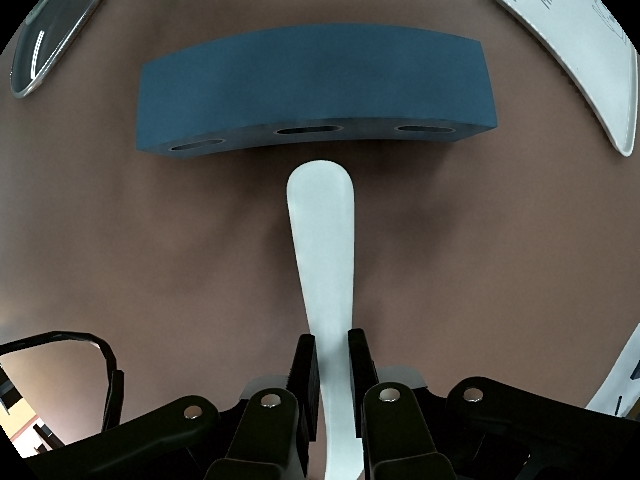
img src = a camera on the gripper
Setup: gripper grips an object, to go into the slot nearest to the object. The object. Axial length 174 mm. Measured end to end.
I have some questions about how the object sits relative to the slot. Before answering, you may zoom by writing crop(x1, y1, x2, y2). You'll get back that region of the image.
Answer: crop(130, 90, 500, 460)
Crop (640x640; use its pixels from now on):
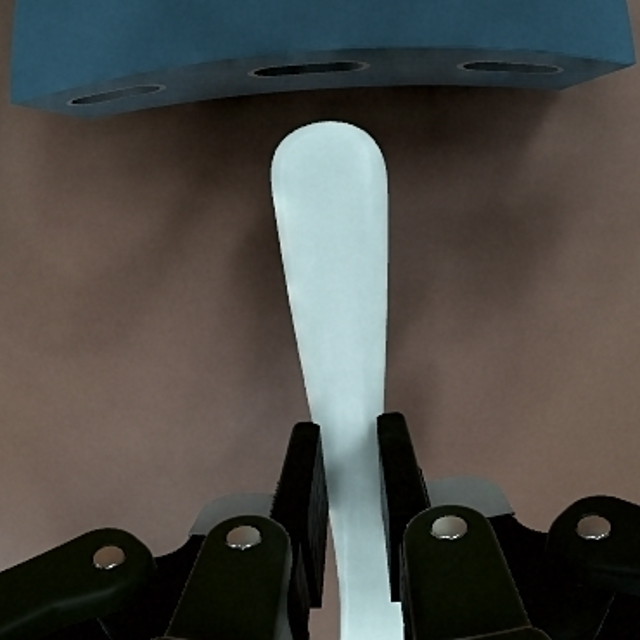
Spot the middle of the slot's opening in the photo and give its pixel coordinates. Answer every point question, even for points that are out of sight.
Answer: [308, 69]
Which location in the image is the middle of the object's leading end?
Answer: [324, 122]
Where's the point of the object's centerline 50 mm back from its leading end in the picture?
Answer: [342, 357]
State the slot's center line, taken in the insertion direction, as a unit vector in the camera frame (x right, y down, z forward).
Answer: [-0.06, -0.98, -0.18]
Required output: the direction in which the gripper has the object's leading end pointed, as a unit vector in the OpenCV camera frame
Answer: [-0.08, -1.00, 0.00]
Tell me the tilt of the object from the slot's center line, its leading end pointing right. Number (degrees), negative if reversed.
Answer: -1
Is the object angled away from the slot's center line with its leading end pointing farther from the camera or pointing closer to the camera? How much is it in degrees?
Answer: Farther, 10°
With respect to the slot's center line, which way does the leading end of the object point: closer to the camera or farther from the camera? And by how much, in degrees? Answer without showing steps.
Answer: Farther, 10°
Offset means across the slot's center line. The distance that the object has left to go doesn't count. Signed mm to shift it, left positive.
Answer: 3 mm
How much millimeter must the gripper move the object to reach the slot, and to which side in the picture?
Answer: 3 mm to the left
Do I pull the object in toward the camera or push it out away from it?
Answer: Push it out away from the camera, 9 mm.
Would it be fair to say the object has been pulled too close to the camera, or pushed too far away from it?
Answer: pulled
